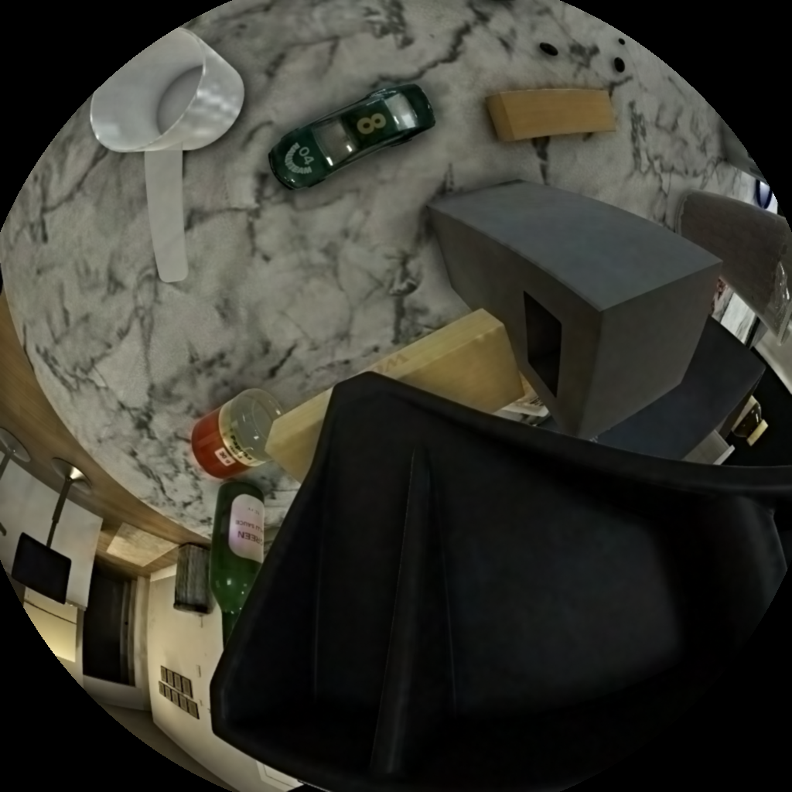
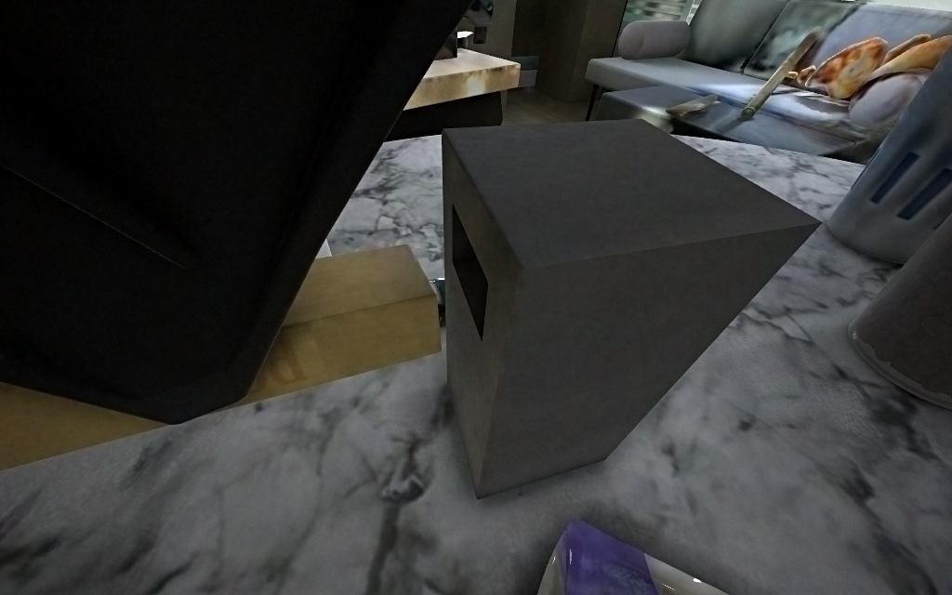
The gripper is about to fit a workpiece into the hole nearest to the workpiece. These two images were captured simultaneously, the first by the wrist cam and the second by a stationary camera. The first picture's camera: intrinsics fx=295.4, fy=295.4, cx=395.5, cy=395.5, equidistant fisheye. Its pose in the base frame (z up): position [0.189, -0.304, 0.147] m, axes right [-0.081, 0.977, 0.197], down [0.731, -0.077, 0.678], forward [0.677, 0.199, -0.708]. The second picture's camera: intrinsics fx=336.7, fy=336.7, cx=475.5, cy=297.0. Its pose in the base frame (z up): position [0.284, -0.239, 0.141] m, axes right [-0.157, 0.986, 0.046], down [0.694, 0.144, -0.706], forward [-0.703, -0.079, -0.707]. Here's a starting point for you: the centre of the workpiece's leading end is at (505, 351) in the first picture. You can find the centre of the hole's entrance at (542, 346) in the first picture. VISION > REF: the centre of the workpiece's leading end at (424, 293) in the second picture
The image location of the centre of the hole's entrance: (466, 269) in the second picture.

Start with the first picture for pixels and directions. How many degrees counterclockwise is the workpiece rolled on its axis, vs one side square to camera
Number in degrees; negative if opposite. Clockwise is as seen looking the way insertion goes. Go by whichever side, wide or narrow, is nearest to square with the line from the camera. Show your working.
Across its leading end, its midline runs from (492, 314) to (515, 383)
Square to the camera, that would run from (484, 313) to (524, 390)
So it's rolled about 34° clockwise
Final answer: -34
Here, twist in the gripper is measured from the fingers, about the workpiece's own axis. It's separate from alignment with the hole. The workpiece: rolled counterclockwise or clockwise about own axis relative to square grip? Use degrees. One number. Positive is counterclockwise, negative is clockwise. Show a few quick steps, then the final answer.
Across its leading end, its midline runs from (492, 314) to (515, 383)
Square in the fingers, that would run from (496, 318) to (511, 379)
So it's rolled about 12° counterclockwise
Final answer: 12
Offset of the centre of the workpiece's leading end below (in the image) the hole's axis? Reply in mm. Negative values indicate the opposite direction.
-2.6
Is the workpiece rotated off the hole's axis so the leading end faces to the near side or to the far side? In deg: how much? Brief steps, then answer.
Leading end at (505, 351)
50 mm back along its center line: (354, 428)
If it were straight, that would be at (346, 417)
The difference has a component of 2.3 px to the far side
At about 0.94 px/mm, that's 2.3 / 0.94 = 2.4 mm
Its back end leans asin(2.4 / 50) = 3° that way, so its leading end points to the near side
Final answer: near side, 3°
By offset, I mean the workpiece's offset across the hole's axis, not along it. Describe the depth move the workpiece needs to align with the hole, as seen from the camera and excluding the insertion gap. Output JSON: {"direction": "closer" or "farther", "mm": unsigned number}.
{"direction": "closer", "mm": 3.7}
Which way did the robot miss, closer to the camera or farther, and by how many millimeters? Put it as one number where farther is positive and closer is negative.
+3.7 mm
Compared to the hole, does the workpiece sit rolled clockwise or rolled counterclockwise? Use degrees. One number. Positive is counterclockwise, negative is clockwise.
13
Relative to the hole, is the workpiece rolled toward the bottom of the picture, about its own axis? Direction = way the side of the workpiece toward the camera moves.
no
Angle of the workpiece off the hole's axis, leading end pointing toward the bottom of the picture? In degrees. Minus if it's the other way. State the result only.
-5
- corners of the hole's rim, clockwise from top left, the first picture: (523, 289), (561, 323), (556, 399), (527, 362)
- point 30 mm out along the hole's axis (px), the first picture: (446, 386)
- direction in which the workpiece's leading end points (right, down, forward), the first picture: [0.88, -0.45, -0.15]
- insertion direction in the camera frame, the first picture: [0.92, -0.38, -0.11]
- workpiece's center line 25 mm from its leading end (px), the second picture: (304, 318)
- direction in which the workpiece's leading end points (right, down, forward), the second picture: [0.93, -0.21, 0.31]
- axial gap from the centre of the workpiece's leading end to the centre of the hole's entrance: 10.0 mm
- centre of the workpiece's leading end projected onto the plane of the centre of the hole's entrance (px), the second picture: (466, 286)
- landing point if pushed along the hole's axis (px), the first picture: (534, 339)
